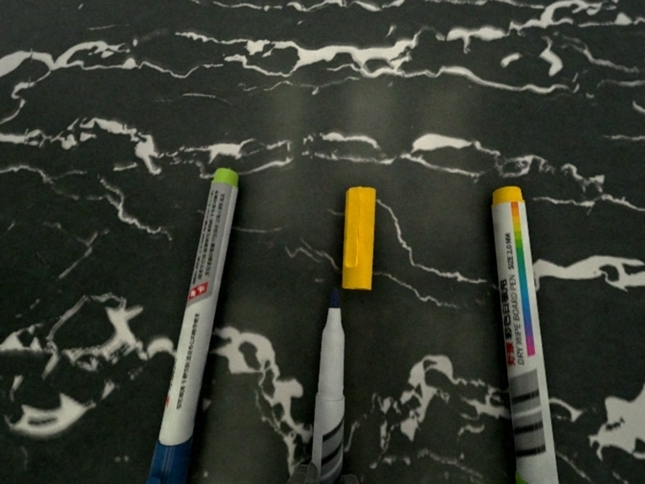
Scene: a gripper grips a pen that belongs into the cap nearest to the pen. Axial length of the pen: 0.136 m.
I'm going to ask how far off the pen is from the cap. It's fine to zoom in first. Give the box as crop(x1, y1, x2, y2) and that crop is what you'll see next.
crop(280, 260, 400, 380)
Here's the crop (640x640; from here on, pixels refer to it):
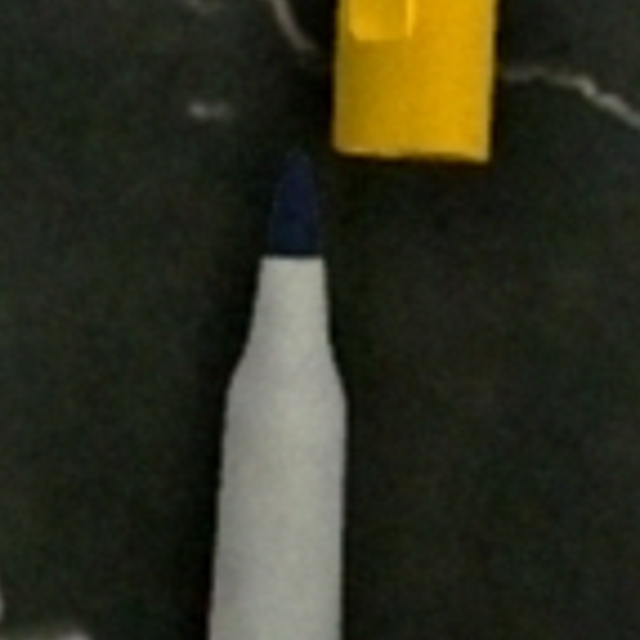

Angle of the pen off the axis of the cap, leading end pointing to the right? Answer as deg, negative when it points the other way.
-1

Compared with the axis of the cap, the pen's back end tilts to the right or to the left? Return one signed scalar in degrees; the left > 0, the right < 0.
-1

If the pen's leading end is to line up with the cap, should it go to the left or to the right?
Right

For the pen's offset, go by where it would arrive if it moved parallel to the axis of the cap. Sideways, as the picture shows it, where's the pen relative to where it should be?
Too far left
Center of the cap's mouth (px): (409, 153)
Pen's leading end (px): (298, 151)
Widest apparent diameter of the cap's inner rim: 132 px
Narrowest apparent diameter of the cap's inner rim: 6 px
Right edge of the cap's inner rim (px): (475, 158)
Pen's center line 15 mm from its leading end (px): (287, 370)
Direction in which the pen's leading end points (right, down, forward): [0.06, -0.97, 0.22]
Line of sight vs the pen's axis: 88 deg

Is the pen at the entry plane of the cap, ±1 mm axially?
Yes
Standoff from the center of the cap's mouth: 0.000 m
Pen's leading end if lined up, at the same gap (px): (409, 159)
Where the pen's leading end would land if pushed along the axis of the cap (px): (298, 145)
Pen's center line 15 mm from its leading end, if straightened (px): (284, 370)
